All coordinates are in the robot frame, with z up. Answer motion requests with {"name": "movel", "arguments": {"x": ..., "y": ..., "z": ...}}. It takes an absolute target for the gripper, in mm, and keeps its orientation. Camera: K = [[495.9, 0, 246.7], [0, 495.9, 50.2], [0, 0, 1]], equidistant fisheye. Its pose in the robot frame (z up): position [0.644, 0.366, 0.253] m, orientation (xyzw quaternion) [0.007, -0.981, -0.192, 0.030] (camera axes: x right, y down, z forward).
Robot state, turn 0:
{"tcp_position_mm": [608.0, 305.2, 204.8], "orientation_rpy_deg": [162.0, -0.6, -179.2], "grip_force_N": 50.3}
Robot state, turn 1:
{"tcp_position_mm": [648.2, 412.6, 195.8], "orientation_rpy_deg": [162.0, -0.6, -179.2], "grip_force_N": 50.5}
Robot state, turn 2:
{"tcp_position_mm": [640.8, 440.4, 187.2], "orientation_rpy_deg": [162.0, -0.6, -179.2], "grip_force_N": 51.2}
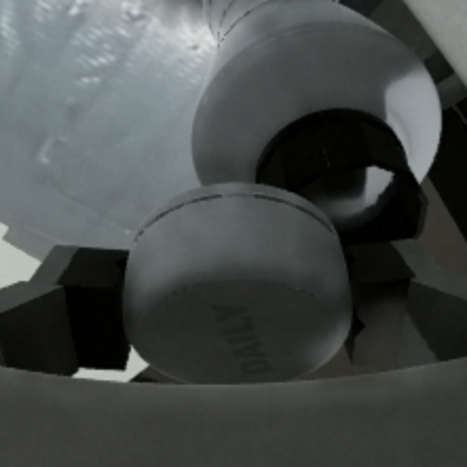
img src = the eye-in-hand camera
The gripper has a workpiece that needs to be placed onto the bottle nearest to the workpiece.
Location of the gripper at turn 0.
[608.0, 305.2, 204.8]
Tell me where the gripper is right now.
[640.8, 440.4, 187.2]
